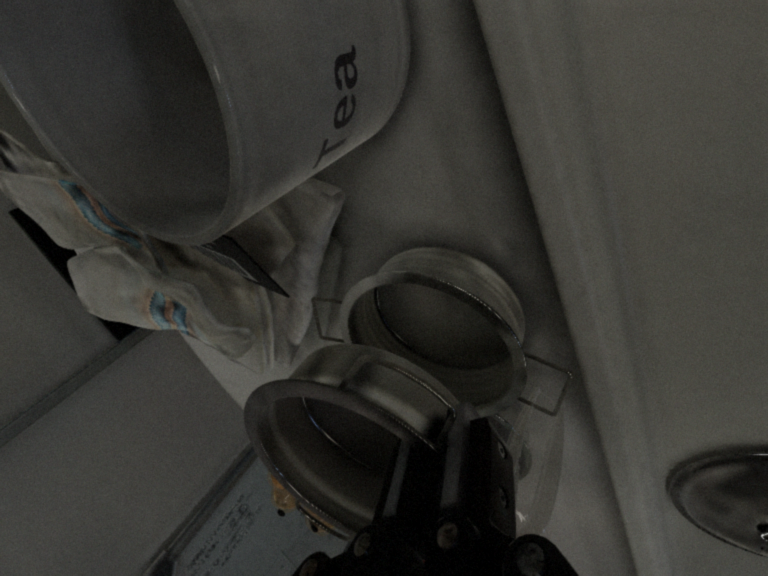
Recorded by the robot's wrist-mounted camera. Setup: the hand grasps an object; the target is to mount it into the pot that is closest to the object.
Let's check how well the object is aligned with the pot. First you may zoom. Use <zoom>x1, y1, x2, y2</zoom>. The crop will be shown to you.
<zoom>230, 210, 570, 550</zoom>
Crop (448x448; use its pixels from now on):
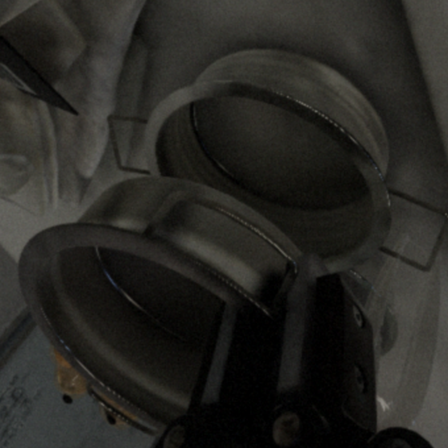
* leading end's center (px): (199, 273)
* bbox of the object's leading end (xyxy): [92, 173, 327, 358]
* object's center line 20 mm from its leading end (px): (173, 325)
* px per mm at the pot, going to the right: 2.7
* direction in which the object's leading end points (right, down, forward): [0.40, -0.51, 0.76]
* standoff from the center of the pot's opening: 38.9 mm
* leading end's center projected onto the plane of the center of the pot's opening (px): (242, 191)
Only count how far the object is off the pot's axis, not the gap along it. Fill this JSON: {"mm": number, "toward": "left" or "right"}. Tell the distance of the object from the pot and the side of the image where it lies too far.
{"mm": 3.9, "toward": "left"}
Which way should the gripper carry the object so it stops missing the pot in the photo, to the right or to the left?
It should carry it to the right.
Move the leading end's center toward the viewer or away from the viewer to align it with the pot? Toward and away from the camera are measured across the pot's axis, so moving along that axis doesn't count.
toward
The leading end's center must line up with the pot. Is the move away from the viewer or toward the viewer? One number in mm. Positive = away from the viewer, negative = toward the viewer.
-4.0
